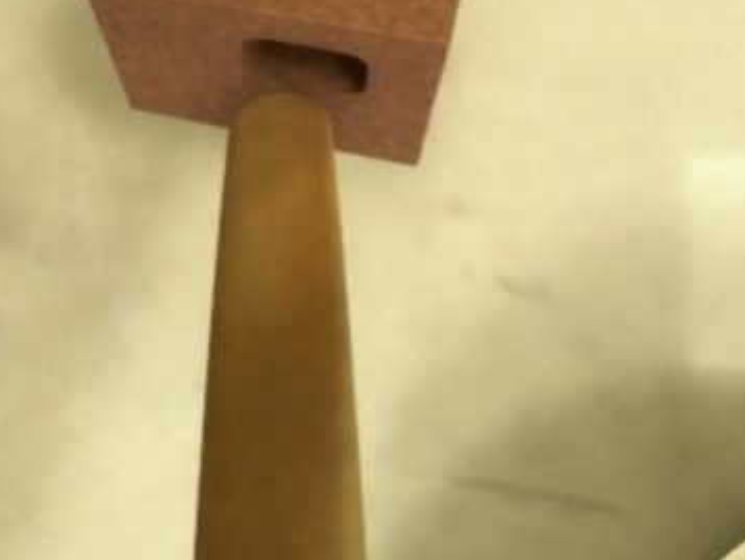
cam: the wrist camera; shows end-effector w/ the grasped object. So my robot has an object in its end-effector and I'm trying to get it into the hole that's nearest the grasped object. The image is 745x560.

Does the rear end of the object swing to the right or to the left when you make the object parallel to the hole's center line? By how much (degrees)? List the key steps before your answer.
Leading end at (280, 108)
50 mm back along its center line: (280, 315)
If it were straight, that would be at (211, 329)
The difference has a component of 59.1 px to the right
At about 5.58 px/mm, that's 59.1 / 5.58 = 10.6 mm
Its rear end leans asin(10.6 / 50) = 12° that way, so its leading end points to the left
So: 12° left
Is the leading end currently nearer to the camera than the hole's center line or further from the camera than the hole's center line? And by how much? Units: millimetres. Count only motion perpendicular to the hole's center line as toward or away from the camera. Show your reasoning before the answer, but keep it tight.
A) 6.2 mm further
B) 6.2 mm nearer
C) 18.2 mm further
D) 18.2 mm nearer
Leading end at (280, 108), hole at (304, 66)
Gap along the axis ≈ 7.7 mm
Pushed straight in, it lands at (289, 79)
Its miss has a component of 17.0 px further from the camera
Scale that way ≈ 2.76 px/mm
Offset = 17.0 / 2.76 = 6.2 mm
So: A
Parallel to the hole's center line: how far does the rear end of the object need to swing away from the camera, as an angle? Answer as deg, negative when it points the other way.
14
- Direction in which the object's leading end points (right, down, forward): [0.02, -0.81, 0.59]
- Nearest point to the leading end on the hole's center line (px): (295, 96)
